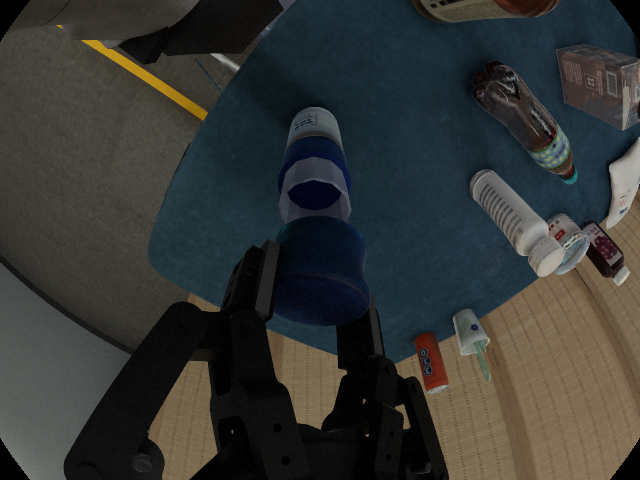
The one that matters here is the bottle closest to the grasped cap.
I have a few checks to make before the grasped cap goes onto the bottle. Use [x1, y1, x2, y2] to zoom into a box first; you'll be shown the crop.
[190, 130, 400, 340]
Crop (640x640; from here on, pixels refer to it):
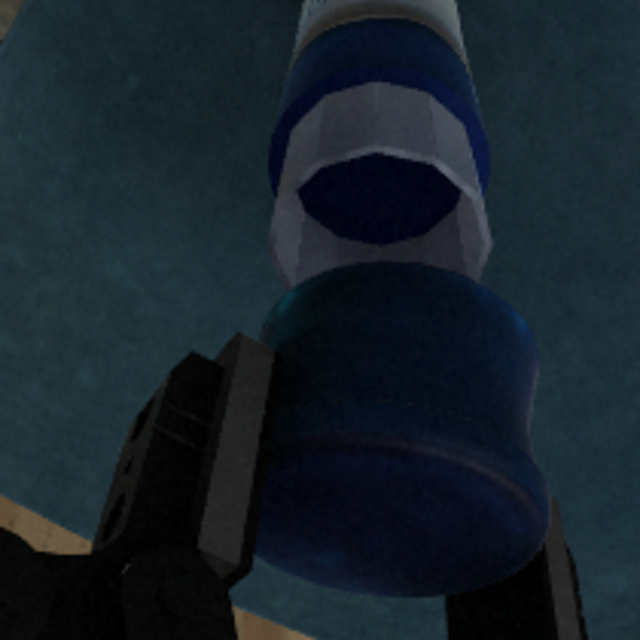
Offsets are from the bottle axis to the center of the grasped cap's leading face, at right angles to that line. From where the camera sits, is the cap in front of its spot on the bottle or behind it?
behind
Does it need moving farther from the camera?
No.
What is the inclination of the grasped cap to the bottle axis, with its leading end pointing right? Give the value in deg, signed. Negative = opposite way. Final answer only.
+6
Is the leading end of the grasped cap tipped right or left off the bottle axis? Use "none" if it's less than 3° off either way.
right
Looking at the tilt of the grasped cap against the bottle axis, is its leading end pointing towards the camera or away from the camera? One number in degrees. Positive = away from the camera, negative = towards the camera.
-8
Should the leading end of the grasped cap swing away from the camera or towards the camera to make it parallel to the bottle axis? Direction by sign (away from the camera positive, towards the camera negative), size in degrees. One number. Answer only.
+8
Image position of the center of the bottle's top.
(379, 246)
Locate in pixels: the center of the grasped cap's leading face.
(398, 363)
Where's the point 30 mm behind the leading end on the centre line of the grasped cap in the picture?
(381, 521)
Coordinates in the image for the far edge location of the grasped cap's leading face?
(400, 443)
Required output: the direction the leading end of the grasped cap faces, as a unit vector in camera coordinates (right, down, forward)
[0.08, -0.73, 0.67]
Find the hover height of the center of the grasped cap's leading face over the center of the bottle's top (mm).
18 mm
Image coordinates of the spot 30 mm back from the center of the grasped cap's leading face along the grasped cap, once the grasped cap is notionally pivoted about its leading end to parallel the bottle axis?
(403, 506)
